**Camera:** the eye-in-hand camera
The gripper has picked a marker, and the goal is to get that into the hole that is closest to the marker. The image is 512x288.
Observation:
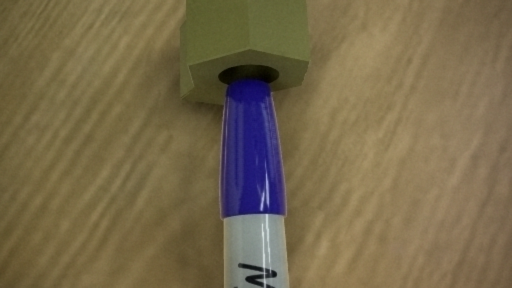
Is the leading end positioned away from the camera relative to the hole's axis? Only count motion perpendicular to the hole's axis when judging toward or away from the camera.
Yes

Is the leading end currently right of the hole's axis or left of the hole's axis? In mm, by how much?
Left, 0.4 mm

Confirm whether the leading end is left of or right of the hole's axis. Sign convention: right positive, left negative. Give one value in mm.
-0.4

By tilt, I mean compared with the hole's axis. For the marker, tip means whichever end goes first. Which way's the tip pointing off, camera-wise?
Away from the camera.

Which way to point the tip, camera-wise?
Toward the camera.

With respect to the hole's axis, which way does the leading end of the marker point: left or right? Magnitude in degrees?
0°

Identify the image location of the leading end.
(248, 88)

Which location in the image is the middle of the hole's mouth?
(248, 76)

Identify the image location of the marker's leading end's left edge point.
(225, 89)

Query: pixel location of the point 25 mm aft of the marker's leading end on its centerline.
(251, 158)

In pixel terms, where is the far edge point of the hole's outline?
(249, 86)

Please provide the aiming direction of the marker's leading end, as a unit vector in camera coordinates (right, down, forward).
[-0.04, -0.96, 0.28]

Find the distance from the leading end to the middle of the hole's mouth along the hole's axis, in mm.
2.8 mm

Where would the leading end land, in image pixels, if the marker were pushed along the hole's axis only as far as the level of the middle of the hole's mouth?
(247, 80)
